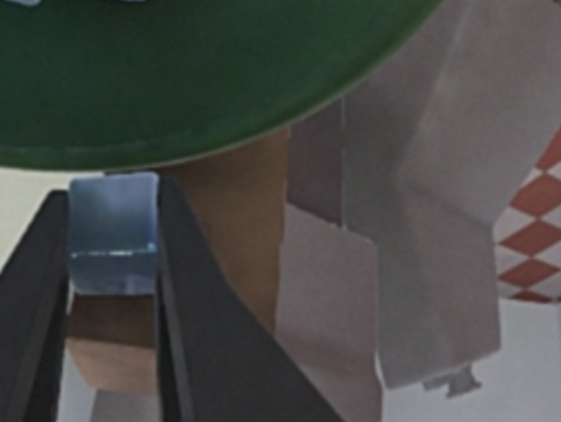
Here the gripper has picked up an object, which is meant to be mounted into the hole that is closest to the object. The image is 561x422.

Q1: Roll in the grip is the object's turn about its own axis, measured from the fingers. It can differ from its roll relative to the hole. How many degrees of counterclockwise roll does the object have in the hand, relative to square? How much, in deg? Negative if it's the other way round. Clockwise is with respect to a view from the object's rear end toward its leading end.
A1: -0.8
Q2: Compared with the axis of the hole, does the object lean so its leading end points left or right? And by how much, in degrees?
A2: 1.7° right
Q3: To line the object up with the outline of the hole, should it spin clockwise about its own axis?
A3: yes
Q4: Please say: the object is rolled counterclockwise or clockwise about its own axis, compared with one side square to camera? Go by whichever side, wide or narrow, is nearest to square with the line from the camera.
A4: clockwise
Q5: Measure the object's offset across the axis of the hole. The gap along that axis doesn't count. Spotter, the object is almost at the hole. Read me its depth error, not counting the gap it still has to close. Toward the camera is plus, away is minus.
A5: +2.8 mm
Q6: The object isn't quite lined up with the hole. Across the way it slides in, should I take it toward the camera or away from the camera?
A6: away
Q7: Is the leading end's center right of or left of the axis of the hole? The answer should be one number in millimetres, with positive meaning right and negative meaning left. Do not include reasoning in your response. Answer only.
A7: -7.9
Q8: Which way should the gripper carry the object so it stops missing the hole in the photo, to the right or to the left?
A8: It should carry it to the right.
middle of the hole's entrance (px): (164, 256)
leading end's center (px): (124, 256)
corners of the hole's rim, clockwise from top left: (127, 214), (216, 222), (204, 302), (110, 291)
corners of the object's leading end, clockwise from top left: (82, 219), (171, 215), (170, 295), (76, 298)
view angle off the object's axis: 27.5°
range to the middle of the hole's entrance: 15.3 cm
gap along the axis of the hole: 9.1 mm
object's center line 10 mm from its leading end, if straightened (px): (118, 231)
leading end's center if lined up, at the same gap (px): (161, 236)
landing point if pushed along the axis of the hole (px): (129, 276)
